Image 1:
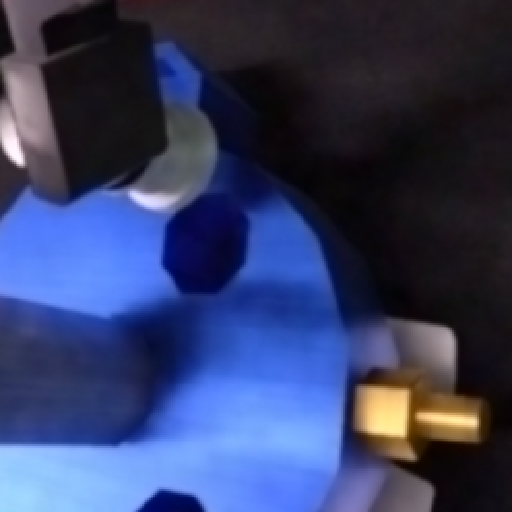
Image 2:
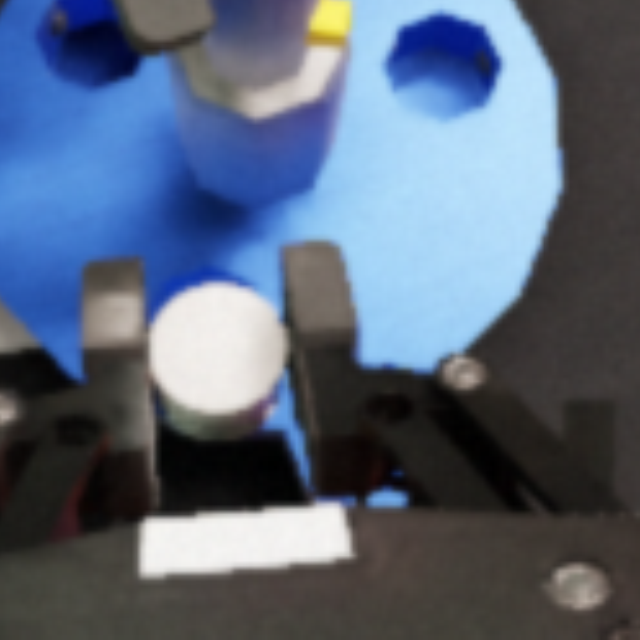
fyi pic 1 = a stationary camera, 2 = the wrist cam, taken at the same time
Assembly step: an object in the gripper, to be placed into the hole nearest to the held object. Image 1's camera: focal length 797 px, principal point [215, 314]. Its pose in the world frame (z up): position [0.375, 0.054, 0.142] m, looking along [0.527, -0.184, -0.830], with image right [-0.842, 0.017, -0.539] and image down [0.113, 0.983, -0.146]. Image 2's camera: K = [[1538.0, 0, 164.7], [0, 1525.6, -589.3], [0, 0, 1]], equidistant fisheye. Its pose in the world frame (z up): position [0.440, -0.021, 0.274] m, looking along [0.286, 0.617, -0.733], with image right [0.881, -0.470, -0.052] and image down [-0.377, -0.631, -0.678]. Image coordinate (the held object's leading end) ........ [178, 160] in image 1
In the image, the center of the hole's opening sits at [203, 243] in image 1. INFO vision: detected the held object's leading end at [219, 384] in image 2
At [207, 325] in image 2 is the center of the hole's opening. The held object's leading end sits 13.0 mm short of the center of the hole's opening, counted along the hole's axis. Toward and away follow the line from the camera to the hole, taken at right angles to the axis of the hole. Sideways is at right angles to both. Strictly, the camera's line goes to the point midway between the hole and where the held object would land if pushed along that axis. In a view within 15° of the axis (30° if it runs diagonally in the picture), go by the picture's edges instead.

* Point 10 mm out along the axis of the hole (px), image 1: [171, 230]
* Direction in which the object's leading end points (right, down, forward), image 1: [0.57, 0.10, 0.82]
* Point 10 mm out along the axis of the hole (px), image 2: [205, 316]
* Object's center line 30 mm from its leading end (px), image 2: [217, 349]
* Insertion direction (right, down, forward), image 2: [0.05, 0.68, 0.73]
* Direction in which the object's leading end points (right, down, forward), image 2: [0.04, 0.72, 0.70]
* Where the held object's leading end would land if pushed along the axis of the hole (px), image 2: [221, 393]
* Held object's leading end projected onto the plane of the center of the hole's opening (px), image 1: [219, 182]
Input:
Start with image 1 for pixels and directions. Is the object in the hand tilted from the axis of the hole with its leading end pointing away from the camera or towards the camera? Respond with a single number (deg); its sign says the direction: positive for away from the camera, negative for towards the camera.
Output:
-0.7
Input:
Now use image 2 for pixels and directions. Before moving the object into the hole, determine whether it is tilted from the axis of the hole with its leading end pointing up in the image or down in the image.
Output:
Down
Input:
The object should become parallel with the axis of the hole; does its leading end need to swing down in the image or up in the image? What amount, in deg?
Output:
Up, 3.1 degrees
